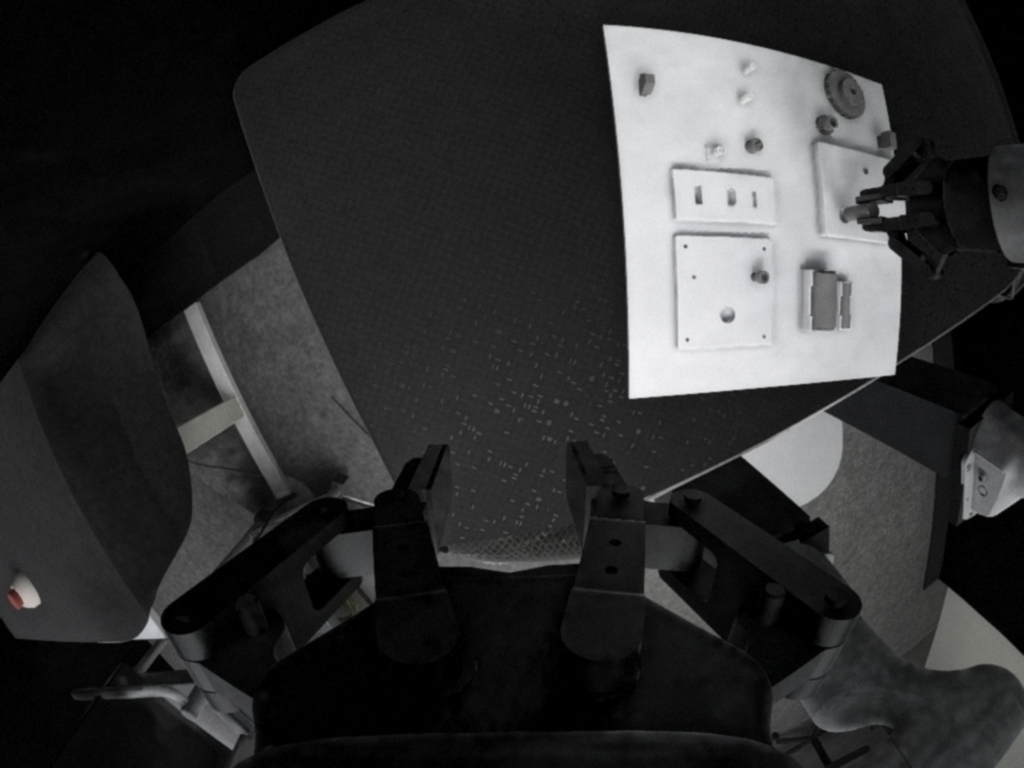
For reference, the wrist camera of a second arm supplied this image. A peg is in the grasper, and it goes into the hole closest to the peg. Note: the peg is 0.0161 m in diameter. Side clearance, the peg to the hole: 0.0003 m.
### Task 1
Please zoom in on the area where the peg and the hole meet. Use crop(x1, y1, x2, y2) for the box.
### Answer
crop(820, 170, 920, 270)
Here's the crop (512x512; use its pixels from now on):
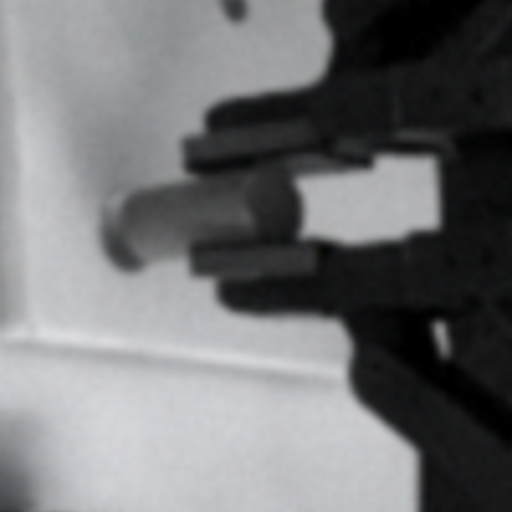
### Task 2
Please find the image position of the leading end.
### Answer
(149, 226)
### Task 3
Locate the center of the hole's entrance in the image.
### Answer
(126, 234)
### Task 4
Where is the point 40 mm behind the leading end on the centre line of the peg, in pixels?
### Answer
(249, 209)
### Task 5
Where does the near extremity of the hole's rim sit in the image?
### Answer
(101, 236)
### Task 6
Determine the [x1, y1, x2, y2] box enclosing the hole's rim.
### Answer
[100, 196, 152, 272]
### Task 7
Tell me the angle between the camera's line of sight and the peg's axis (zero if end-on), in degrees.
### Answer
34 degrees
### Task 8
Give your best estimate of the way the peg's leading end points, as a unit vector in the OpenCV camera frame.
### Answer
[0.17, -0.25, 0.95]
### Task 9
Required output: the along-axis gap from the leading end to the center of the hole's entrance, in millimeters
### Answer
14.0 mm
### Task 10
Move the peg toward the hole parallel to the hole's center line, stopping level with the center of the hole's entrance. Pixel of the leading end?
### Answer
(107, 230)
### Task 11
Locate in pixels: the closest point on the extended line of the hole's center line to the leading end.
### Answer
(168, 230)
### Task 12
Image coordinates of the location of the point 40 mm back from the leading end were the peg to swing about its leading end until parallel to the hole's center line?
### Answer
(276, 215)
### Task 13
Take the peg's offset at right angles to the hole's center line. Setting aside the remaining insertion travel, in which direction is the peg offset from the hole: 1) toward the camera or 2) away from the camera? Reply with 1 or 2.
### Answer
1
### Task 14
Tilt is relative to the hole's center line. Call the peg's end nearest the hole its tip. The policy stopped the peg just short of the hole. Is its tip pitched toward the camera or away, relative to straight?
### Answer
Its tip is pitched away from the camera.
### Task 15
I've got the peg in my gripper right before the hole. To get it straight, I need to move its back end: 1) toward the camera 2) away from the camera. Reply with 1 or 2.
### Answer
2
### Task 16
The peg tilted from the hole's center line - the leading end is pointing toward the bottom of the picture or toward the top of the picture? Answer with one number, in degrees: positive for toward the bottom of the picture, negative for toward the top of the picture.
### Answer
+2
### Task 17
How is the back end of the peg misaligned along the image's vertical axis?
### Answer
Tilted up
